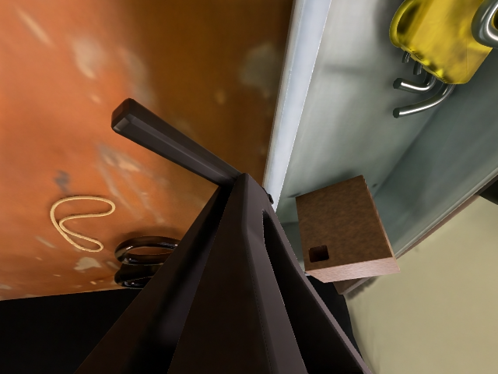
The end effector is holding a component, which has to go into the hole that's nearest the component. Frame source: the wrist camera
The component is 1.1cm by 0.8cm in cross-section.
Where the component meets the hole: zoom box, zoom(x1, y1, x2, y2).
zoom(180, 150, 360, 330)
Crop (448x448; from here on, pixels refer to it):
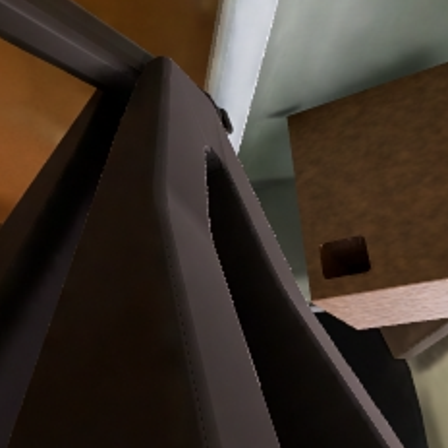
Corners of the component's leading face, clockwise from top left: [173, 123], [222, 95], [237, 133], [185, 160]
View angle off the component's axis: 32°

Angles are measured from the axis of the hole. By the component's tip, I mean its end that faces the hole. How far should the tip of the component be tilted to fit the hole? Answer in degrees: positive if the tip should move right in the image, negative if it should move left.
+3°

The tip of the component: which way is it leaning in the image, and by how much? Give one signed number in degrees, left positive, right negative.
3°
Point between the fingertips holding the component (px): [155, 90]

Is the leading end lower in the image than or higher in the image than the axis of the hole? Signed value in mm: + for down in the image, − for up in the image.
-4.5

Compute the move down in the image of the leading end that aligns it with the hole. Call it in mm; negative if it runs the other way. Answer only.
4.5
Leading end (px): [204, 128]
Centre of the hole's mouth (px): [343, 257]

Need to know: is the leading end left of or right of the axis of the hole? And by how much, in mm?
Left, 0.5 mm
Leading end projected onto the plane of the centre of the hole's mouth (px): [338, 240]

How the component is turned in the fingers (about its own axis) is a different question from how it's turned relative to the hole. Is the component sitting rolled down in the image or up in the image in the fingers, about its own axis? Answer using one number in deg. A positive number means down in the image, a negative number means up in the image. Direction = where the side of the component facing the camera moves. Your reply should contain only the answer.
-7

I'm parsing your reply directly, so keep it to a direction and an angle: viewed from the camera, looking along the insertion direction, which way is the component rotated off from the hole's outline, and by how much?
counterclockwise 12°

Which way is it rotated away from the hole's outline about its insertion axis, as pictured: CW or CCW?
CCW
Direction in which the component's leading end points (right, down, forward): [0.51, 0.31, 0.80]

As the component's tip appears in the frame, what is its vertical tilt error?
Tip tilted up
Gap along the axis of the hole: 66.1 mm
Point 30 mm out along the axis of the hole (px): [293, 217]
